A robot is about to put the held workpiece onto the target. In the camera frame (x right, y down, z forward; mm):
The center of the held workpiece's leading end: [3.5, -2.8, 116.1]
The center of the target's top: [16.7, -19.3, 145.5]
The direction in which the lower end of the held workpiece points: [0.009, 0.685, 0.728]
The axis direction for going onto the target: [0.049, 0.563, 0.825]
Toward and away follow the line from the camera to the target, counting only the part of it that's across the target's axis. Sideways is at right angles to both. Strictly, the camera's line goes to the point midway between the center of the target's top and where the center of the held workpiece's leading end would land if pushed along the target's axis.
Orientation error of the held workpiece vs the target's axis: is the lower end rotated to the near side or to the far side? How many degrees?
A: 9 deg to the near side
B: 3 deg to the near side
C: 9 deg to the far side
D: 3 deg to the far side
A
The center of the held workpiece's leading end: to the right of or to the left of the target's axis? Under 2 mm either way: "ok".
left
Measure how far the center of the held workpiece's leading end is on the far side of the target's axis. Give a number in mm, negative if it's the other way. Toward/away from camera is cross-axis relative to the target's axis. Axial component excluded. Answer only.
-31
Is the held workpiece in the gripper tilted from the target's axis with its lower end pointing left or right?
left
